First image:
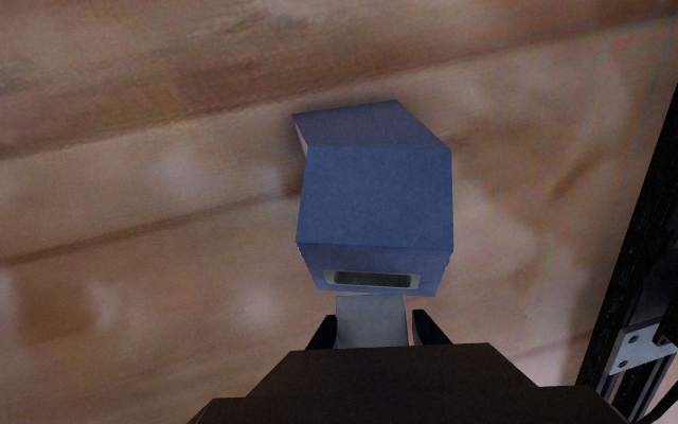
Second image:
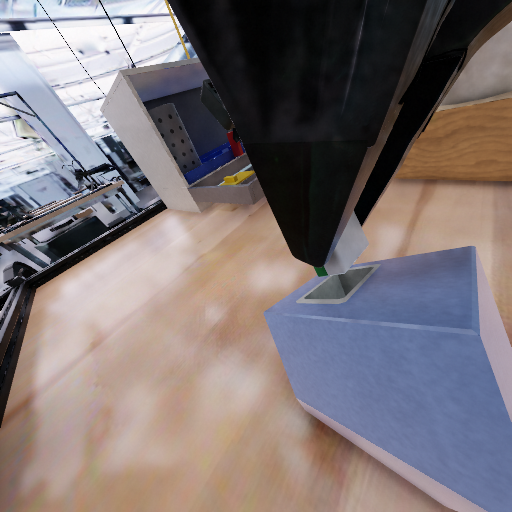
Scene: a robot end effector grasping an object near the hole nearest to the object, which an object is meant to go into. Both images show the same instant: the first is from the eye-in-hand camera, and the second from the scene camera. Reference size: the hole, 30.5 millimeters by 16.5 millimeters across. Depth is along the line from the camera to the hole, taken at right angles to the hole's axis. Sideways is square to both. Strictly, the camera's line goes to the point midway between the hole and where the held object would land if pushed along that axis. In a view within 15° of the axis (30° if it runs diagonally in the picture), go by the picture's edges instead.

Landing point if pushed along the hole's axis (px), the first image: (370, 275)
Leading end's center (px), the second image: (345, 261)
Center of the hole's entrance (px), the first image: (371, 279)
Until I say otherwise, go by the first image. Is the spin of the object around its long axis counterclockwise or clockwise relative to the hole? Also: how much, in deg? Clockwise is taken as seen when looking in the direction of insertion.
0°
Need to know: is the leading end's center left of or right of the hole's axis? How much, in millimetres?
Left, 0.3 mm
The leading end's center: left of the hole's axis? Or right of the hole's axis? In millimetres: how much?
Left, 0.3 mm
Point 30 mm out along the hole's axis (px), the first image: (366, 359)
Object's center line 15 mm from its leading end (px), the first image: (372, 338)
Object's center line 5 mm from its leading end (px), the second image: (339, 249)
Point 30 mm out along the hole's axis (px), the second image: (313, 212)
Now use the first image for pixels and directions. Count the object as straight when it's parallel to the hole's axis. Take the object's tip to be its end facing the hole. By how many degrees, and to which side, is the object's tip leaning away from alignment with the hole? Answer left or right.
7 degrees, left
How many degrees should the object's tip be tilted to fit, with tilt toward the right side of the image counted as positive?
7°
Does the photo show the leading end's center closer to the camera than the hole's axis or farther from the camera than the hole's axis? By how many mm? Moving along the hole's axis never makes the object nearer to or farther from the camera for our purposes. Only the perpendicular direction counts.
Closer, 5.1 mm
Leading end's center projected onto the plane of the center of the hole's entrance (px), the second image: (352, 281)
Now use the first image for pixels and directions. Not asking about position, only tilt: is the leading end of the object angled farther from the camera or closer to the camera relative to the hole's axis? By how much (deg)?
Closer, 1°
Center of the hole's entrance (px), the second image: (339, 282)
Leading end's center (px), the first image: (369, 296)
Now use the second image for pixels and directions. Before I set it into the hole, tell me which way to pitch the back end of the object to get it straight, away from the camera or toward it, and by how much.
Away from the camera by 5°
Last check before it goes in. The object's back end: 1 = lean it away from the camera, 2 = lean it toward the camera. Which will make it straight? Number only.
1
